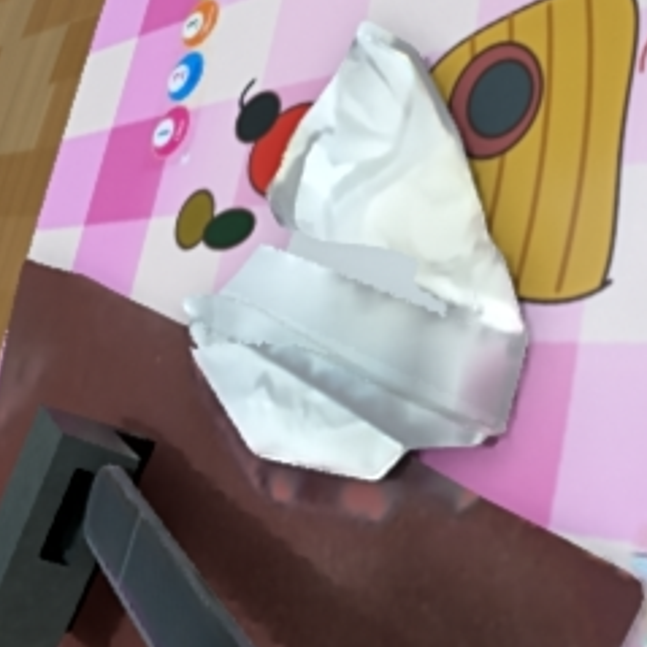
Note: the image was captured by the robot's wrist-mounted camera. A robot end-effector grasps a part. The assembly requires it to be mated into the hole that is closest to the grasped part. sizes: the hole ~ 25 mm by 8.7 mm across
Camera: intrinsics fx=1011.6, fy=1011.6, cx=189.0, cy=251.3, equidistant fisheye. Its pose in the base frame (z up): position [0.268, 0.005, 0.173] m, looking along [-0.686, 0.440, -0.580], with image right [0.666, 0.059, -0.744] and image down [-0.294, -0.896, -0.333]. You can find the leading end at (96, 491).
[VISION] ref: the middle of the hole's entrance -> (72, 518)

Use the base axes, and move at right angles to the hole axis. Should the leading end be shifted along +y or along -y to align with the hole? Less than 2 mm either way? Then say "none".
-y
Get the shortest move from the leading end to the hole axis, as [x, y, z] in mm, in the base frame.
[-4.9, -6.9, 2.4]
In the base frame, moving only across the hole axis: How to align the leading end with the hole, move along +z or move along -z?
+z
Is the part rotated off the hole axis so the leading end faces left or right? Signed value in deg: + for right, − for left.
-1
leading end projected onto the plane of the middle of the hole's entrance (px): (95, 490)
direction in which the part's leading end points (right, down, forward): [-0.34, -0.20, 0.92]
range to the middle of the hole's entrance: 24.7 cm
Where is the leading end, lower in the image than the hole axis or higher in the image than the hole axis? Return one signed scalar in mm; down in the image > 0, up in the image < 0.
-7
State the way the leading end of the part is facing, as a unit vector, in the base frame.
[-0.80, 0.56, -0.21]
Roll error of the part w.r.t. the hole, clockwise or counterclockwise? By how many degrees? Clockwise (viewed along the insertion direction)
counterclockwise, 7°
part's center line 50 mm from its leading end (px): (163, 594)
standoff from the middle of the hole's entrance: 1 mm
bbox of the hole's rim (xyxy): [37, 466, 108, 567]
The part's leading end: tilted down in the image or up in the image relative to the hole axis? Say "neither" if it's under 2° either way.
up
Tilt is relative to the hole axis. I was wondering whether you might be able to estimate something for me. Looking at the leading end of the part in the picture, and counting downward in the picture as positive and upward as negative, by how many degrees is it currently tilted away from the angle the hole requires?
-5°
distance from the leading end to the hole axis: 9 mm
